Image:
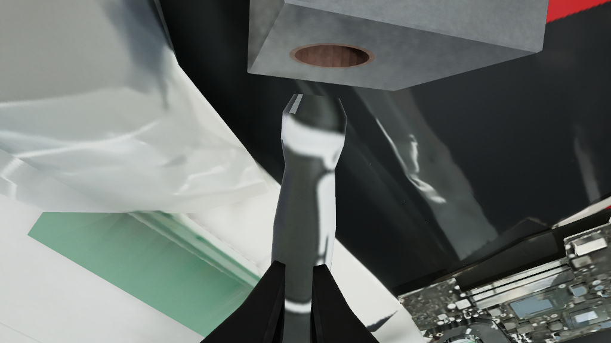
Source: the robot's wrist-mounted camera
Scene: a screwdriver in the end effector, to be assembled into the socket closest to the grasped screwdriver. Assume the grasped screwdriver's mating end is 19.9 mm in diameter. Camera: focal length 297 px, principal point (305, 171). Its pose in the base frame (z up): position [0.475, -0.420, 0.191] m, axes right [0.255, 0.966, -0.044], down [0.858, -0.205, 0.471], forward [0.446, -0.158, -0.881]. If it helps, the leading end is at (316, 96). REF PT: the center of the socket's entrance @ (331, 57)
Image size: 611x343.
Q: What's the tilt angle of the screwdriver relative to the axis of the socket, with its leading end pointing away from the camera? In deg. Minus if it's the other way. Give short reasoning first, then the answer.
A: If it were straight, the screwdriver would be seen about 81° from end-on
It's seen about 88° from end-on
Its rear end leans 88 - 81 = 7° away from the camera, so its leading end points toward the camera
Final answer: -7
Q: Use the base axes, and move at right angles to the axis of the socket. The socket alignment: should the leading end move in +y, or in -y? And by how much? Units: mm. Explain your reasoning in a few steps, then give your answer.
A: Move right ≈ 3.9 mm, along [0.29, 0.96, 0.02]
Move away from the camera ≈ -0.1 mm, along [0.38, -0.09, -0.92]
y: 3.9 × 0.96 + -0.1 × -0.09 = 3.8 mm
Final answer: 3.8 mm +y
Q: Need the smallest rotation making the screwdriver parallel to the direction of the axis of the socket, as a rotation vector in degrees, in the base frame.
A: [-3, -6, 2]
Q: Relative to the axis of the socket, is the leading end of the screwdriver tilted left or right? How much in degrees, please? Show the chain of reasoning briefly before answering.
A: Leading end at (316, 96)
50 mm back along its center line: (302, 246)
If it were straight, that would be at (307, 253)
The difference has a component of 5.4 px left
At about 3.01 px/mm, that's 5.4 / 3.01 = 1.8 mm
Its rear end leans asin(1.8 / 50) = 2° that way, so its leading end points right
Final answer: 2 degrees right
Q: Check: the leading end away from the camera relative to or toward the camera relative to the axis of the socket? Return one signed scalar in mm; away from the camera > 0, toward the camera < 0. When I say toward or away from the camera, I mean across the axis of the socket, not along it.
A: 0.1
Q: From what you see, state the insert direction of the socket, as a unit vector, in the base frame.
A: [-0.88, 0.27, -0.39]
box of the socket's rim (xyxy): [294, 45, 369, 67]
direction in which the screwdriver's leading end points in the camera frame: [0.09, -0.97, -0.21]
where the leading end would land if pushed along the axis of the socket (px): (318, 57)
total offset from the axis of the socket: 3.9 mm
